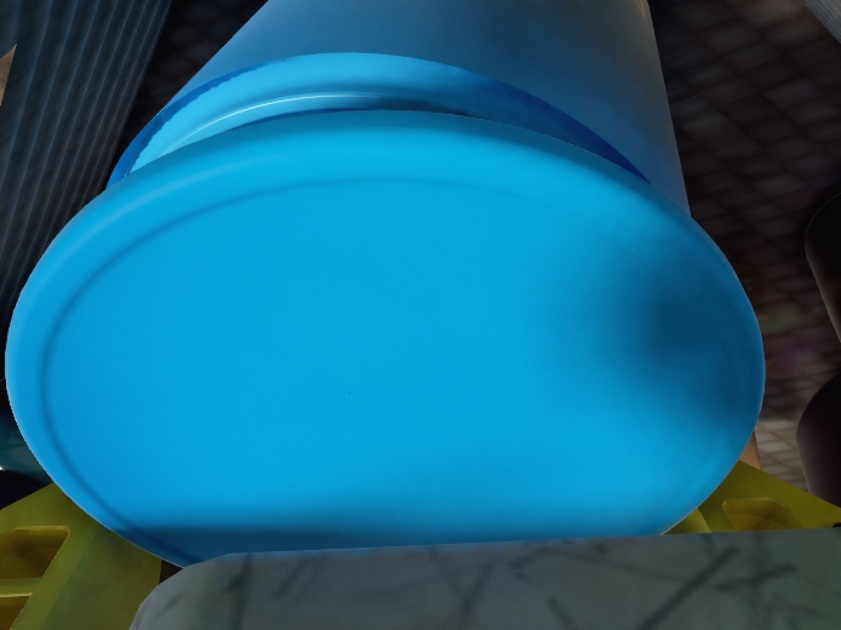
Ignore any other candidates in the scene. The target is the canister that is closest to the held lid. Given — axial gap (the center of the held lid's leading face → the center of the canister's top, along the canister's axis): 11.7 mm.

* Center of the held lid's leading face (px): [402, 430]
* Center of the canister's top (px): [393, 367]
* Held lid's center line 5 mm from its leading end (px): [402, 459]
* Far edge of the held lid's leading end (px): [360, 581]
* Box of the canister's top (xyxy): [109, 89, 687, 520]
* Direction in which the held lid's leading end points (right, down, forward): [-0.05, -0.72, 0.69]
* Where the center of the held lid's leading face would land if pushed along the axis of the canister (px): [416, 373]
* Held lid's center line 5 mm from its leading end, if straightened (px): [396, 458]
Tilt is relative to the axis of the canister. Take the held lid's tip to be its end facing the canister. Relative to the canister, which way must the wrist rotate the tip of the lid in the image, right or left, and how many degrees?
Right, 10 degrees
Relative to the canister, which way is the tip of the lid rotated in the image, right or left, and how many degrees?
Left, 10 degrees
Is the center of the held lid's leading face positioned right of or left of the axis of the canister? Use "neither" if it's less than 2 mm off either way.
Right
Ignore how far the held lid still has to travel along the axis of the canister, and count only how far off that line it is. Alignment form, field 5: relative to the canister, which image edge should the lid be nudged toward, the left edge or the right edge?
Left edge
